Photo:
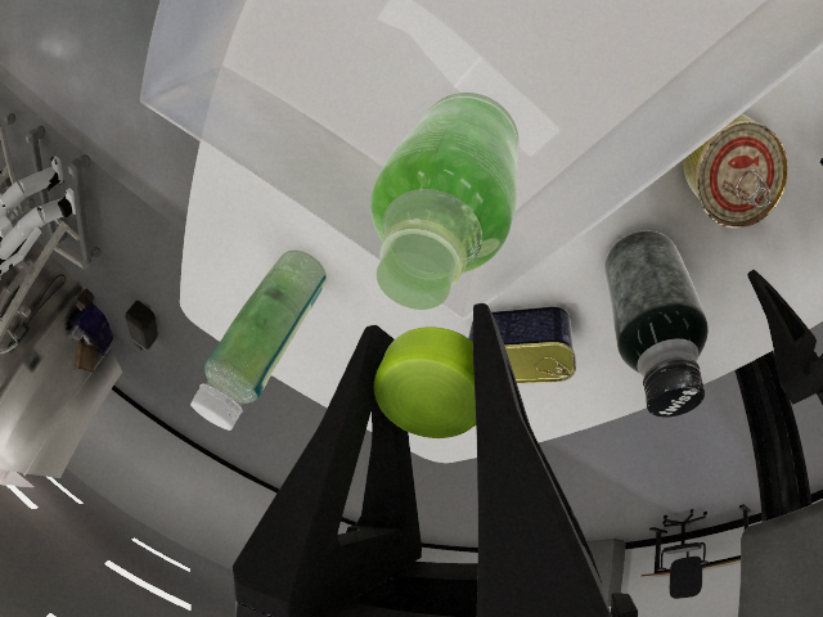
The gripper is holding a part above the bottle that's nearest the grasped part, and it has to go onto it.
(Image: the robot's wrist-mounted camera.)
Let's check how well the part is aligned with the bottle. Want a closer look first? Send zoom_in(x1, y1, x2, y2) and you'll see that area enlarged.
zoom_in(330, 190, 640, 500)
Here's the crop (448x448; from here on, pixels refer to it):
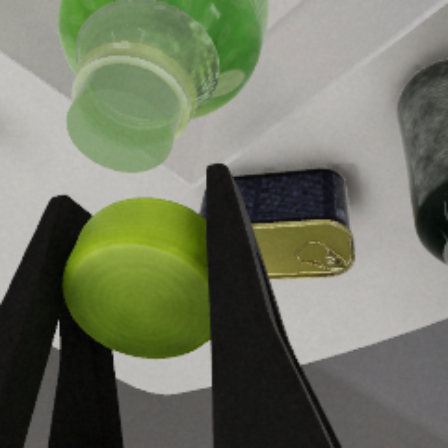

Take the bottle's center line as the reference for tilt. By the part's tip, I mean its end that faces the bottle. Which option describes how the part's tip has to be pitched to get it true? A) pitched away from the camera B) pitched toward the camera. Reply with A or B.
B

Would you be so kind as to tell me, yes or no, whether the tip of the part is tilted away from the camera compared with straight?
Yes

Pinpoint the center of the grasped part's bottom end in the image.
(152, 265)

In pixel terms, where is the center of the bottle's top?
(118, 134)

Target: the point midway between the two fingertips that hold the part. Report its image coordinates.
(144, 191)

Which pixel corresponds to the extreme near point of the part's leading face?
(178, 203)

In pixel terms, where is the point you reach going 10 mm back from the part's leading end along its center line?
(142, 299)

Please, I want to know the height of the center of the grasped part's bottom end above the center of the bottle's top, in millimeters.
31.4 mm

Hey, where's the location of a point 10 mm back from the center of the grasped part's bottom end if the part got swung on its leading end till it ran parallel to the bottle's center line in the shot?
(140, 309)
